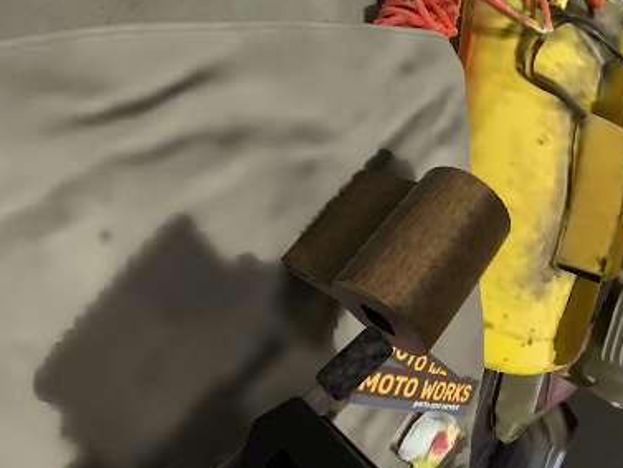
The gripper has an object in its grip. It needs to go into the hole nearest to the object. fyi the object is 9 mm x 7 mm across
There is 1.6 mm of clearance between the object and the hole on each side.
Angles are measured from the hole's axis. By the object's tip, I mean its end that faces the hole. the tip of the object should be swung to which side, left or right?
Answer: left
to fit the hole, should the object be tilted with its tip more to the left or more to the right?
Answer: left
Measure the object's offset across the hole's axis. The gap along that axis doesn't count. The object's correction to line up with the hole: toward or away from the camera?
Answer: Away
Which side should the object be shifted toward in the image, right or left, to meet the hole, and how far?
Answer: Left, 3.9 mm
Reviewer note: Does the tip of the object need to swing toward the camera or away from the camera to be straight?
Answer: The tip needs to swing 8° away from the camera.
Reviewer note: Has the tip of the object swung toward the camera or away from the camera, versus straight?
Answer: The tip has swung 8° toward the camera.
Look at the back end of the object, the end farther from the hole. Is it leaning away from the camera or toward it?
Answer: Away
